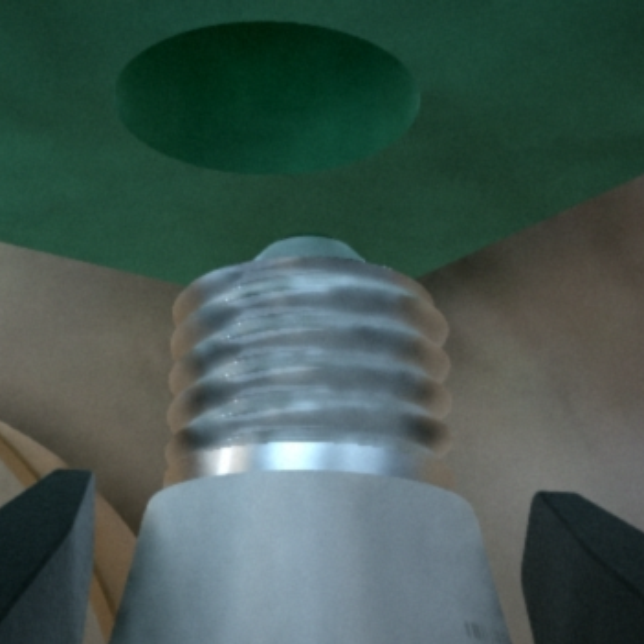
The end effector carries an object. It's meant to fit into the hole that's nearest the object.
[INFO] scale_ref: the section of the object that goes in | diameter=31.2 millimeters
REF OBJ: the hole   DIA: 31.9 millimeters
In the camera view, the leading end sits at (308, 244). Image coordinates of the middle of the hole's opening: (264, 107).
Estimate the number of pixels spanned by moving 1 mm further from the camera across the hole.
4.8

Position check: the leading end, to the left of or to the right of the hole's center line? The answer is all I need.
Right

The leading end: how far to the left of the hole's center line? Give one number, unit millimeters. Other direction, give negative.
-4.8

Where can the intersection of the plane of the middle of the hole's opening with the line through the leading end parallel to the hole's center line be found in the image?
(310, 108)

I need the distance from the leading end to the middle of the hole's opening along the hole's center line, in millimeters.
15.4

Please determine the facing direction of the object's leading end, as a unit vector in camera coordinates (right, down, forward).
[0.05, -0.92, 0.38]

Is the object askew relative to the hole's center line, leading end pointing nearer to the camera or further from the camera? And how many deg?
4° further

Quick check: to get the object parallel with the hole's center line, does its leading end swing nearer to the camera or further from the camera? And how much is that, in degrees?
4° nearer

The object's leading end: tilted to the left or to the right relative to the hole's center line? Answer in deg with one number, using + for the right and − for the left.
-1

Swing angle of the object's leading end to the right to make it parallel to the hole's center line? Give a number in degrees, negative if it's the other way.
1

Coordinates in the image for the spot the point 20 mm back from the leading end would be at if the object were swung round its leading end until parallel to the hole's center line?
(304, 439)

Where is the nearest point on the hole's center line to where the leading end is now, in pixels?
(259, 243)

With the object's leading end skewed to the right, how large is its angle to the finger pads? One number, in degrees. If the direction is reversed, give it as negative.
-1
